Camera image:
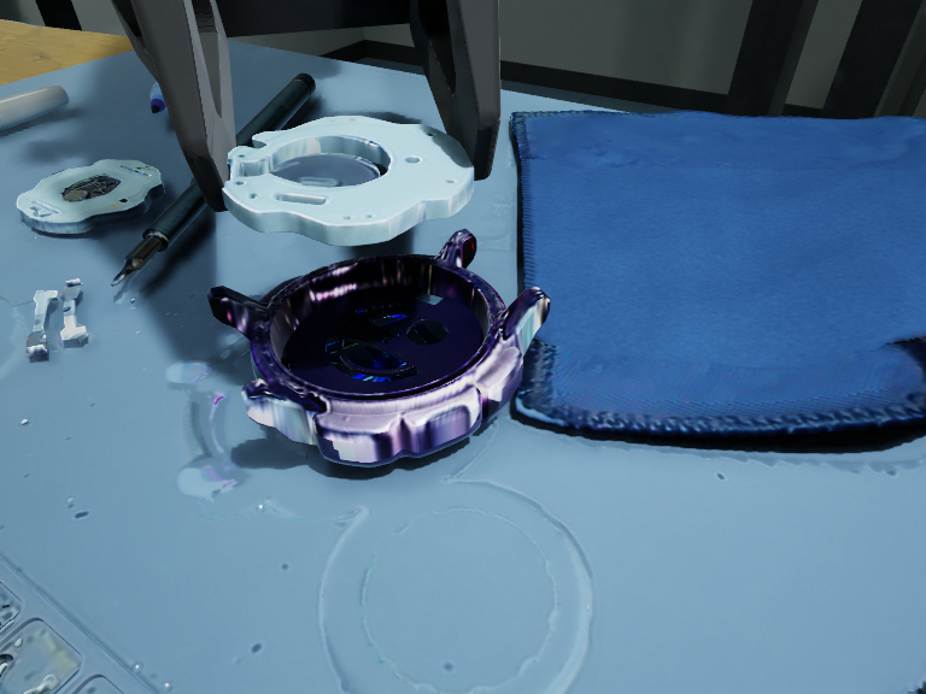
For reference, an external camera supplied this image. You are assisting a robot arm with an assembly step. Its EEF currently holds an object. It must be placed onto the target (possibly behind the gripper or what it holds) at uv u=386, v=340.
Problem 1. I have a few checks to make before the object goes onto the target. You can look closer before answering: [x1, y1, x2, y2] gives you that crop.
[150, 70, 560, 480]
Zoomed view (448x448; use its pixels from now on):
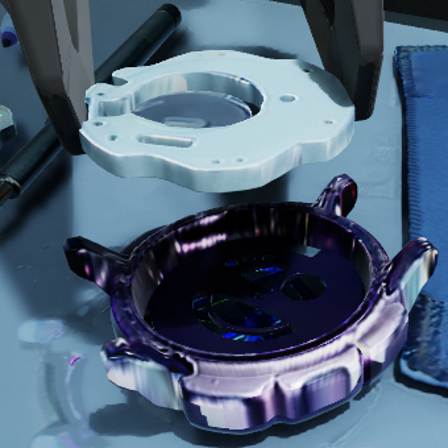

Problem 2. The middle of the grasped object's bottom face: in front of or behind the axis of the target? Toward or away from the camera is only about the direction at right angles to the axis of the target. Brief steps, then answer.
Lower end at [220, 121], target at [259, 295]
Gap along the axis ≈ 32.6 mm
Pushed straight on, it lands at [243, 292]
Its miss has a component of 4.8 px away from the viewer
Scale that way ≈ 3.49 px/mm
Offset = 4.8 / 3.49 = 1.4 mm
Final answer: Behind

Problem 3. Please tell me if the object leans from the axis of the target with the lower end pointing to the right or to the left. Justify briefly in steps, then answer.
Lower end at [220, 121]
10 mm back along its center line: [214, 54]
If it were straight, that would be at [212, 53]
The difference has a component of 2.0 px to the right
At about 7.32 px/mm, that's 2.0 / 7.32 = 0.3 mm
Its top leans asin(0.3 / 10) = 2° that way, so its lower end points to the left
Final answer: Left

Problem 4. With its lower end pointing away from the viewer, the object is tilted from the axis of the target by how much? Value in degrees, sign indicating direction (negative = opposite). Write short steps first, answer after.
If it were straight, the object would be seen about 66° from end-on
It's seen about 64° from end-on
Its top leans 66 - 64 = 2° toward the viewer, so its lower end points away from the viewer
Final answer: 2
